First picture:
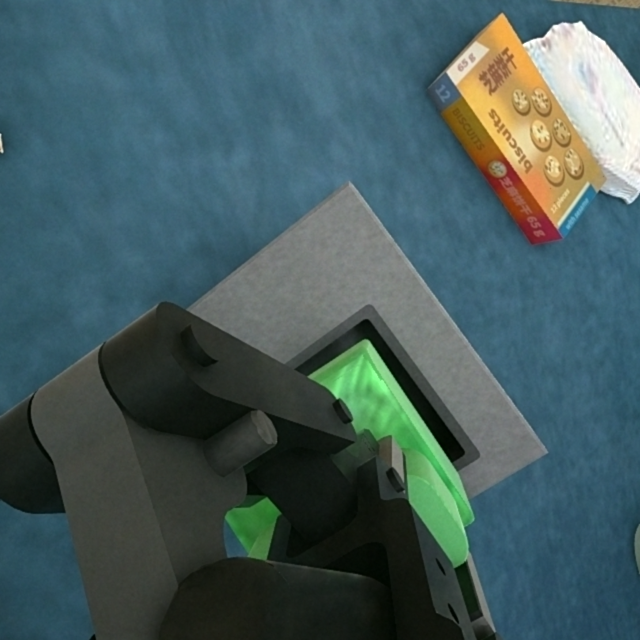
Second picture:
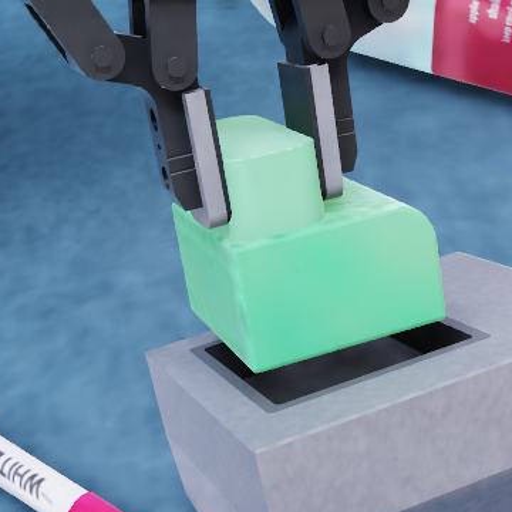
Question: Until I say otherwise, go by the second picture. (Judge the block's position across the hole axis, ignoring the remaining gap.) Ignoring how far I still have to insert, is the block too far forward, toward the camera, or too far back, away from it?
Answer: It's too far back.

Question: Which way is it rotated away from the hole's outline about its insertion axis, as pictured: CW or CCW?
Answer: CW

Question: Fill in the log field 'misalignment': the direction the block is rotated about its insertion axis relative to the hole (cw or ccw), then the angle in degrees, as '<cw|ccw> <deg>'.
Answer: cw 2

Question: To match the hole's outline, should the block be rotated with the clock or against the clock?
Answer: against

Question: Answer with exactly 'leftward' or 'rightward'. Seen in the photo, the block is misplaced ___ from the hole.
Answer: leftward

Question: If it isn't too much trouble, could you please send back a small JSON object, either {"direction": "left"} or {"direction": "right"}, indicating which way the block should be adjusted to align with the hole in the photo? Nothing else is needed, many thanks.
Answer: {"direction": "right"}

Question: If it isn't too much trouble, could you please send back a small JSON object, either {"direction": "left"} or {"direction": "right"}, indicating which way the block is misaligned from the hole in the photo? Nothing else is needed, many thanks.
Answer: {"direction": "left"}

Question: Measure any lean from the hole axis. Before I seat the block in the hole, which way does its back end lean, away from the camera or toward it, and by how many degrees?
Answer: Toward the camera, by 3 degrees.

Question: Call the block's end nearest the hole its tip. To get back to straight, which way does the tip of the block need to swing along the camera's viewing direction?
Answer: Toward the camera

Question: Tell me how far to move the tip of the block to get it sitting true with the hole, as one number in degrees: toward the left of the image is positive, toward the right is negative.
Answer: -3°

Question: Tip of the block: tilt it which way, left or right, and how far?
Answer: 3° to the right

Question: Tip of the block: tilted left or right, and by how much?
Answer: Left by 3°
